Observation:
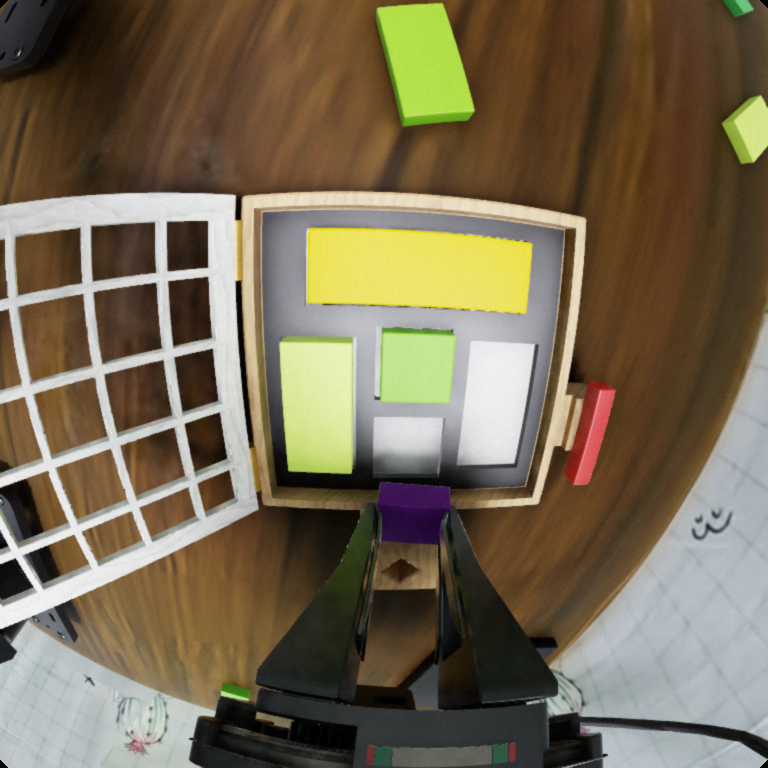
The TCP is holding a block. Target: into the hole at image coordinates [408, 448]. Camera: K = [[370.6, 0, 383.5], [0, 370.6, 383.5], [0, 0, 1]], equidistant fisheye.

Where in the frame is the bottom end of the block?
(411, 504)
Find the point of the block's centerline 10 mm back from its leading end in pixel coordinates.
(411, 524)
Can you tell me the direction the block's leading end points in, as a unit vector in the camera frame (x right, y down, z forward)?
[0.08, -0.57, 0.82]
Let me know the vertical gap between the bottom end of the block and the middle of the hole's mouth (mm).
16 mm
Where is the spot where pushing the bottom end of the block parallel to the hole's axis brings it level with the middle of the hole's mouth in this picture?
(408, 483)
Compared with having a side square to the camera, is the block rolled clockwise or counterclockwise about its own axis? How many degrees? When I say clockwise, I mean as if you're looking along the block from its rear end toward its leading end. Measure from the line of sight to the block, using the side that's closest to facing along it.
Clockwise, 5 degrees
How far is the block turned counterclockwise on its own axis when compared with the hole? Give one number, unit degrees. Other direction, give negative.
-1
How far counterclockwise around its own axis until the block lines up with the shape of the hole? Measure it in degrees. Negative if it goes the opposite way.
1
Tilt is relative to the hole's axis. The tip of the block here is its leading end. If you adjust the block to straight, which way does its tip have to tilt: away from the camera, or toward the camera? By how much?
Away from the camera, 15 degrees
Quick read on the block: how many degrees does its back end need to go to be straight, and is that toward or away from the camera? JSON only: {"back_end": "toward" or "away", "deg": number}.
{"back_end": "toward", "deg": 15}
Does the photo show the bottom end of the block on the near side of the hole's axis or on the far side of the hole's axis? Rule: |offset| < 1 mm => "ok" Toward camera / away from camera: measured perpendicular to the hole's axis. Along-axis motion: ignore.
Far side
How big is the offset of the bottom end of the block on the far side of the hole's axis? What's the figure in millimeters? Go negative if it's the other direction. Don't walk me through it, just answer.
18
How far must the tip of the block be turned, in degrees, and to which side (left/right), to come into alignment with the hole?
9 degrees, left
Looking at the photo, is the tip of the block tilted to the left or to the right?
To the right.
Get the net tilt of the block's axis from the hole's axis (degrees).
17 degrees
